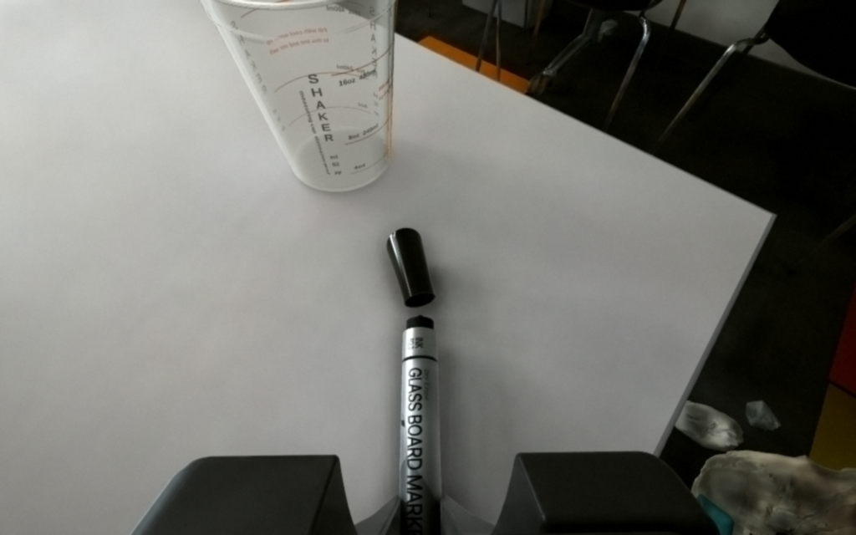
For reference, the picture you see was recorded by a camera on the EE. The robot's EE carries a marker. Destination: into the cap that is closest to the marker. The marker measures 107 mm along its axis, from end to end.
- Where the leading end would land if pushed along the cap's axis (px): (415, 298)
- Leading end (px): (420, 315)
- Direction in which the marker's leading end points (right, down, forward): [-0.01, -0.84, 0.54]
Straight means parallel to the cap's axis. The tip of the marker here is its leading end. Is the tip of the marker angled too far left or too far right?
Too far right
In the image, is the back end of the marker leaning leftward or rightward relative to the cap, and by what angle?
Leftward, 13°
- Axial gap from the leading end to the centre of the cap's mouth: 9.2 mm
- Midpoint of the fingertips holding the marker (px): (418, 504)
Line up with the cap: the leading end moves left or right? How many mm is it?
Right, 1.9 mm
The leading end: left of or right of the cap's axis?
Left
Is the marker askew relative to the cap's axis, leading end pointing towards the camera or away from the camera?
Away
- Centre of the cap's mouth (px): (419, 300)
